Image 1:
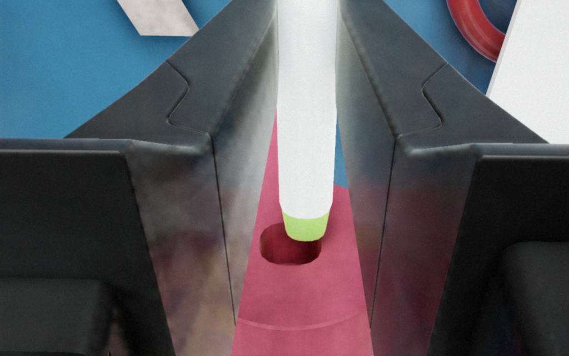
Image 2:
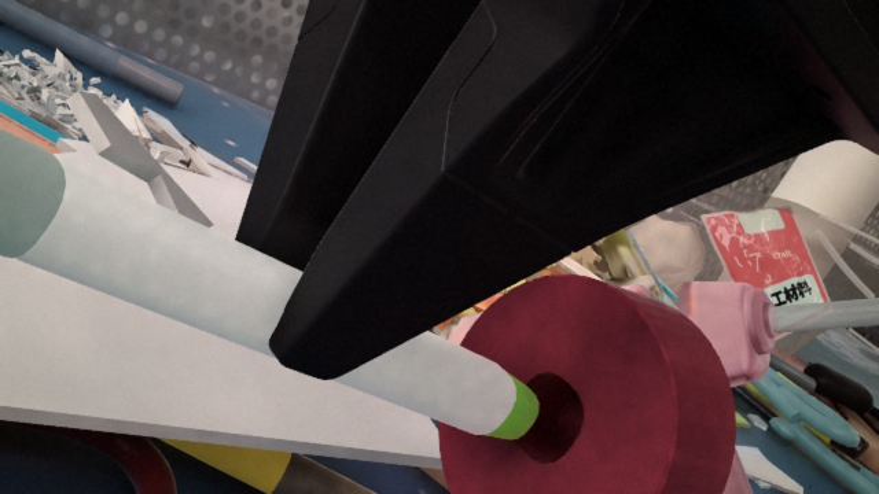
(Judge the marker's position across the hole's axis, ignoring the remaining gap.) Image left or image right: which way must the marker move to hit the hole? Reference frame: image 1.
Image left
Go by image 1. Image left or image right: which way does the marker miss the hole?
Image right
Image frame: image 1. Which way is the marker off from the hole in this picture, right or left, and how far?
Right, 3.5 mm
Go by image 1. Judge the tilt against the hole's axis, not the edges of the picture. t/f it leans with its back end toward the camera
true
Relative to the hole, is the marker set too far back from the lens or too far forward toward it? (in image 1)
Too far back from the lens, 1.8 mm.
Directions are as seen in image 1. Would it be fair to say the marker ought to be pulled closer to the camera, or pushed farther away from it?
pulled
